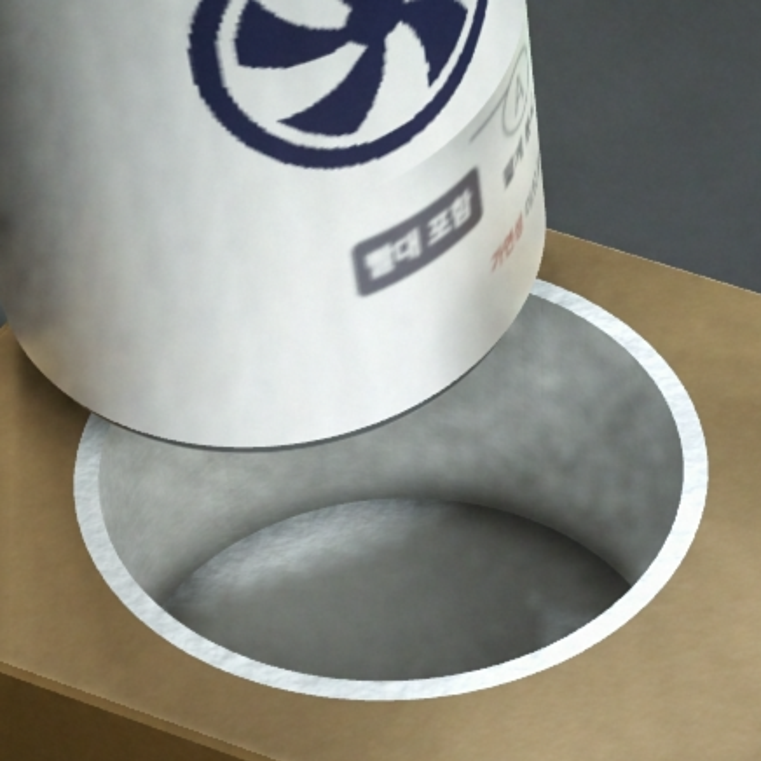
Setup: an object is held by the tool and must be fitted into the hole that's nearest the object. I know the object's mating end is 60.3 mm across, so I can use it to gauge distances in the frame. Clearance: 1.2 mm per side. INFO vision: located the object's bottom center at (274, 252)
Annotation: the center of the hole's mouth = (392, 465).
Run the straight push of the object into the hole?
Not yet. Tilt the object's upper end 4° right and 6° away from the camera, pivoting on its bottom. Move the object 11.5 mm right and 25.3 mm towards the camera. Then push it straight in.
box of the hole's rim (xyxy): [98, 271, 682, 680]
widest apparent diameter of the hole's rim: 585 px
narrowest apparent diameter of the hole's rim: 408 px
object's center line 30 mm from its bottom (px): (240, 58)
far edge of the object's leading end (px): (264, 67)
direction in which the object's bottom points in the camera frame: [0.04, 0.62, 0.78]
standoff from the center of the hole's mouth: 8.9 mm
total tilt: 7°
